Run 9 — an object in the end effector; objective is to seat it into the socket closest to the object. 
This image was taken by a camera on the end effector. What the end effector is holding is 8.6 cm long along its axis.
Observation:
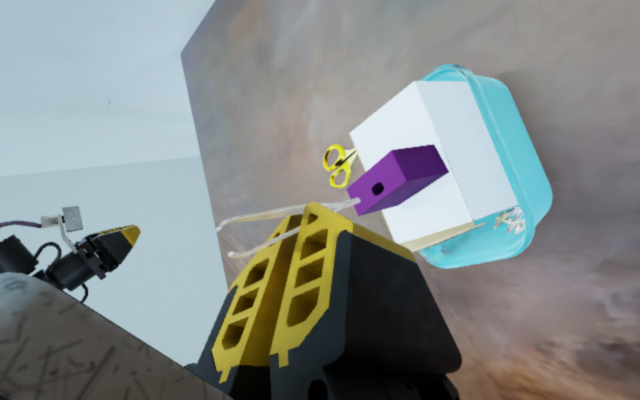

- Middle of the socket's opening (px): [377, 189]
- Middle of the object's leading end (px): [357, 200]
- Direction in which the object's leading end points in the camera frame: [0.54, -0.14, 0.83]
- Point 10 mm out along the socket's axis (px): [364, 191]
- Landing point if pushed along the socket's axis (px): [395, 191]
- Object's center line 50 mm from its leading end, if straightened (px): [268, 222]
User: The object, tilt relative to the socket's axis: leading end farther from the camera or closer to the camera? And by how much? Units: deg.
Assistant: Farther, 20°
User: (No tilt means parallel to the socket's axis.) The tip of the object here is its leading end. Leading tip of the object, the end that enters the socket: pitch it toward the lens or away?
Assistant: Toward the lens
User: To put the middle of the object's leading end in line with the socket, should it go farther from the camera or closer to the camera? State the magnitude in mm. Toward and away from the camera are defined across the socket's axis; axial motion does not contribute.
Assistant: Farther, 12.5 mm
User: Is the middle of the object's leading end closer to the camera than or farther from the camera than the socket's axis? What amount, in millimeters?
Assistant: Closer, 12.5 mm
